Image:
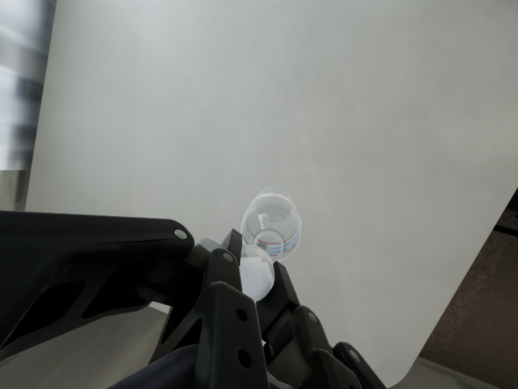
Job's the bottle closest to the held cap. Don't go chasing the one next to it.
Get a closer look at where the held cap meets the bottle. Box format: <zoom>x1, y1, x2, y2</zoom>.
<zoom>170, 200, 300, 330</zoom>
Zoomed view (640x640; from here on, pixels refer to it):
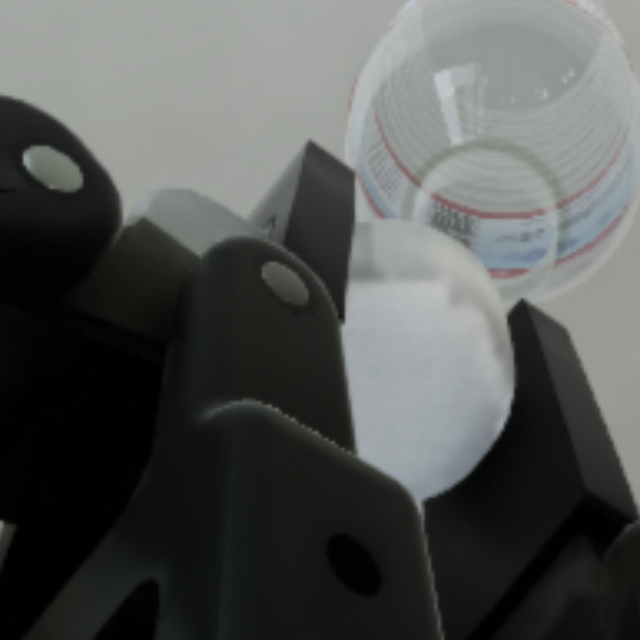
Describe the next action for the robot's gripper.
Tilt the held cap's back end 9° left, pivoting on its leading end. Shift the held cap 10.2 mm right and 3.5 mm away from the camera. Then guide it straight on.
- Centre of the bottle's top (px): (482, 247)
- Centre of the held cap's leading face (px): (382, 335)
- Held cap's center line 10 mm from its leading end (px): (383, 384)
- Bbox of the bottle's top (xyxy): [409, 177, 556, 316]
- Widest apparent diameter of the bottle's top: 149 px
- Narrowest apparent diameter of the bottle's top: 137 px
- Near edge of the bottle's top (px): (497, 178)
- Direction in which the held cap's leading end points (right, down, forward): [-0.06, -0.14, 0.99]
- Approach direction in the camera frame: [0.10, -0.14, 0.99]
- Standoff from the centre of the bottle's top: 37.1 mm
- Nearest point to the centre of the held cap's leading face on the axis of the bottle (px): (464, 384)
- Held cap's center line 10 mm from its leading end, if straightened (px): (367, 384)
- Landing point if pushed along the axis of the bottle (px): (421, 211)
